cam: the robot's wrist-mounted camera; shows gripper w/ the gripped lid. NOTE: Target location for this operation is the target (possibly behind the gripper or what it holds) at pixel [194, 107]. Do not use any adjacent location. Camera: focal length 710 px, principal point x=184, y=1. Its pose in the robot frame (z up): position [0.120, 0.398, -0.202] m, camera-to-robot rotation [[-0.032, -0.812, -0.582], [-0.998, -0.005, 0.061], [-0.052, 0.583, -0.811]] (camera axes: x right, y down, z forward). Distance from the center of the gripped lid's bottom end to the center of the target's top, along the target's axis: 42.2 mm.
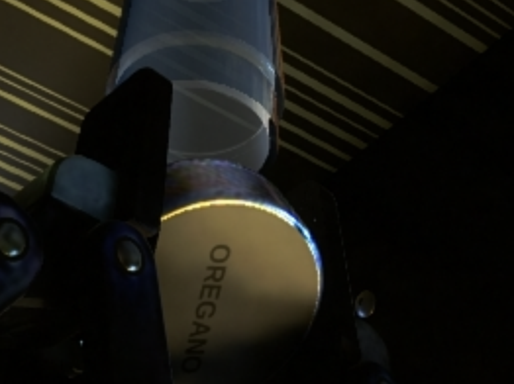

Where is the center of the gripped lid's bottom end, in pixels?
x=187, y=262
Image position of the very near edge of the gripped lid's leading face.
x=180, y=158
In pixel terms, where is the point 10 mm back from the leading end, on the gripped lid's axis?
x=202, y=296
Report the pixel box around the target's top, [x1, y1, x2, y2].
[108, 39, 281, 166]
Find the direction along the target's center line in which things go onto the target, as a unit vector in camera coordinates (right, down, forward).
[0.05, -0.58, 0.81]
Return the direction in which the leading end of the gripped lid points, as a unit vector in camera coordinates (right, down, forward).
[-0.26, -0.26, 0.93]
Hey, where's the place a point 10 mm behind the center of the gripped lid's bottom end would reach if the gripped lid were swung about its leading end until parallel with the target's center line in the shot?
x=185, y=311
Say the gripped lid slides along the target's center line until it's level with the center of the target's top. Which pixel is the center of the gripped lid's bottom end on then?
x=196, y=107
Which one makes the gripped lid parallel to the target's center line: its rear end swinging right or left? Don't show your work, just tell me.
left
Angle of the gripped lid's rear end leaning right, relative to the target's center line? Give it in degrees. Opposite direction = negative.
17
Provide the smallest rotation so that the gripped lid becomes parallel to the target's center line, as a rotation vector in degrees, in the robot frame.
[-19, -19, 0]
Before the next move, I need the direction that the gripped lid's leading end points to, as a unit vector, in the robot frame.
[-0.32, 0.32, -0.89]
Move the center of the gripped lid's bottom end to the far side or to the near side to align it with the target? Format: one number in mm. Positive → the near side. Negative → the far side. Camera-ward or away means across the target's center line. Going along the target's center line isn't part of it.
0.0
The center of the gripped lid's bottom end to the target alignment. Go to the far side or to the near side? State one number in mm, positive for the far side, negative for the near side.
0.0
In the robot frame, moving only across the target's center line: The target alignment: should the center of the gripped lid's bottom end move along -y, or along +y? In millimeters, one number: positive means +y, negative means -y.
0.5
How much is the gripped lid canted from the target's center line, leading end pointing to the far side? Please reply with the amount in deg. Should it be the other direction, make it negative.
21
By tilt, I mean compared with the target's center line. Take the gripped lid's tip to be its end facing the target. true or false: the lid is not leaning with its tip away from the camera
false
